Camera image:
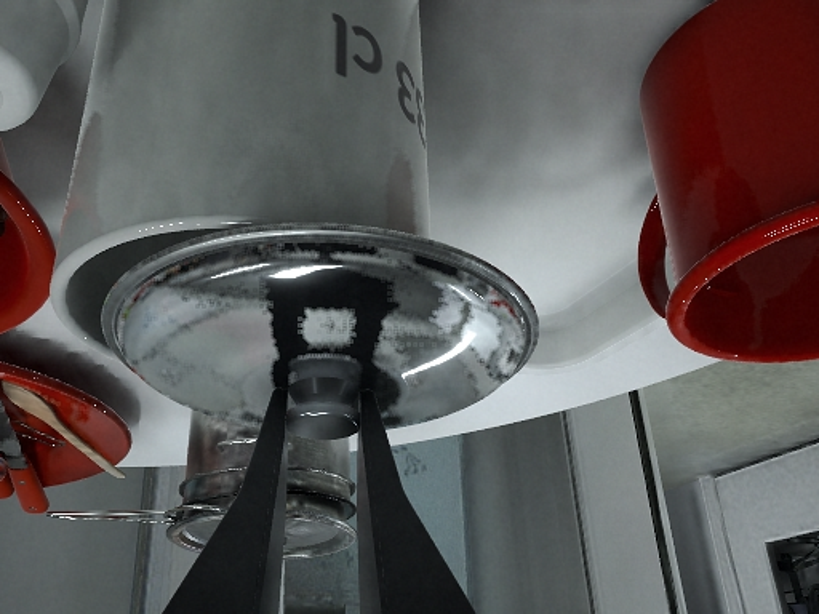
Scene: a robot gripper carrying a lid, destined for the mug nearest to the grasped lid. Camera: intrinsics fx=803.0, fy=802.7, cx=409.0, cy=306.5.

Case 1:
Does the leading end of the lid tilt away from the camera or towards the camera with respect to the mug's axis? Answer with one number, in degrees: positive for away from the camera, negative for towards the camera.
1.2
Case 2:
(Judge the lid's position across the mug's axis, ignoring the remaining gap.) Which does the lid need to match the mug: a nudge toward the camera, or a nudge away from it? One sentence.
It needs a nudge toward the camera.
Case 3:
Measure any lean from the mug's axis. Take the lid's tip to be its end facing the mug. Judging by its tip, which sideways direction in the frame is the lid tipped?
Right
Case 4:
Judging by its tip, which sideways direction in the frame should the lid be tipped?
Left
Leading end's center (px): (325, 340)
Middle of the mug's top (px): (251, 324)
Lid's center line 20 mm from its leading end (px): (323, 425)
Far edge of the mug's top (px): (256, 392)
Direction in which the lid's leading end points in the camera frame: [-0.02, -0.88, 0.48]
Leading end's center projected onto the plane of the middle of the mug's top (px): (325, 332)
